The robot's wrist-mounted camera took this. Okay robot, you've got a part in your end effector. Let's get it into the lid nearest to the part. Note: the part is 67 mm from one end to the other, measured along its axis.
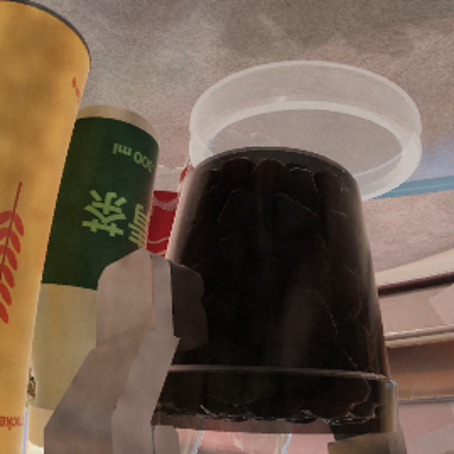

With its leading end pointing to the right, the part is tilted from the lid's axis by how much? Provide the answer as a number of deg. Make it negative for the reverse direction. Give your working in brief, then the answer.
Leading end at [271, 192]
50 mm back along its center line: [265, 368]
If it were straight, that would be at [265, 369]
The difference has a component of 0.7 px to the right
At about 3.93 px/mm, that's 0.7 / 3.93 = 0.2 mm
Its back end leans asin(0.2 / 50) = 0° that way
Answer: 0

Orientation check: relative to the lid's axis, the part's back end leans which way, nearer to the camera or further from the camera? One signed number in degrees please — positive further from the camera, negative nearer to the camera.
-4

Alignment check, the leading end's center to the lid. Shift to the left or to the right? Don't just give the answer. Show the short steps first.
Leading end at [271, 192], lid at [305, 165]
Gap along the axis ≈ 9.1 mm
Pushed straight in, it lands at [272, 164]
Its miss has a component of 32.5 px to the left
Scale that way ≈ 3.38 px/mm
Offset = 32.5 / 3.38 = 9.6 mm
Answer: Right
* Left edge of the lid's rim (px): [204, 162]
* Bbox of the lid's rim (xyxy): [205, 109, 405, 204]
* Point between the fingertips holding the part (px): [256, 303]
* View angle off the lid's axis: 63 degrees
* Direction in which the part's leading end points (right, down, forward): [0.02, -0.87, 0.50]
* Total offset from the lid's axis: 9.6 mm
